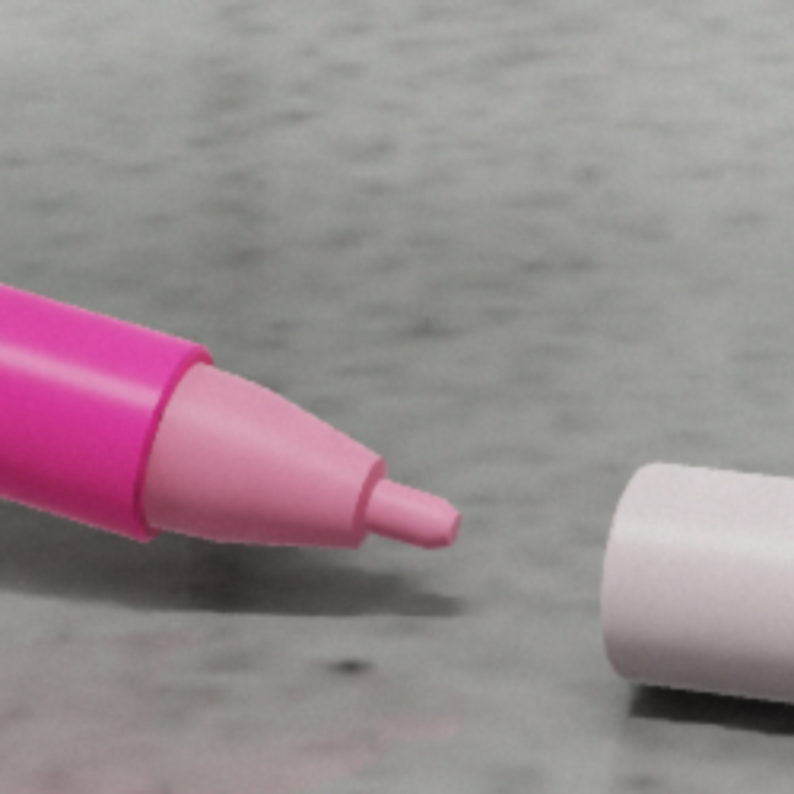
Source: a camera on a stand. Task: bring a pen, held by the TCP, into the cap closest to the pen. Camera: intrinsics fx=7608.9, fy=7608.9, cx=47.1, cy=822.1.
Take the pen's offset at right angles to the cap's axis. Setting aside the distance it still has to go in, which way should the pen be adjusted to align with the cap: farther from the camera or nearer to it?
Nearer
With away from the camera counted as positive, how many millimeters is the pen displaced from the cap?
6.0 mm
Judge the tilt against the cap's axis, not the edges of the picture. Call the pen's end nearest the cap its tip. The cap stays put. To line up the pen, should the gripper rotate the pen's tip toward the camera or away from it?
Rotate the tip 6.5° toward the camera.
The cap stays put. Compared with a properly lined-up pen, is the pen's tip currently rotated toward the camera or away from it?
The tip is rotated 6.5° away from the camera.
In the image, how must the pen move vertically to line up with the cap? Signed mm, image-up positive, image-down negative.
-1.4 mm
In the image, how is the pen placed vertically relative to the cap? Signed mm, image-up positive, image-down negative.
+1.4 mm
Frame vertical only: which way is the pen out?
Toward the top
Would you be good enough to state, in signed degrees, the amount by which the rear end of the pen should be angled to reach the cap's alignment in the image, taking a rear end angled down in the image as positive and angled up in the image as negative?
+9.8°
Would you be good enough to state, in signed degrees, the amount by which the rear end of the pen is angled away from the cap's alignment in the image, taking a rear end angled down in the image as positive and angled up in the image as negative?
-9.8°
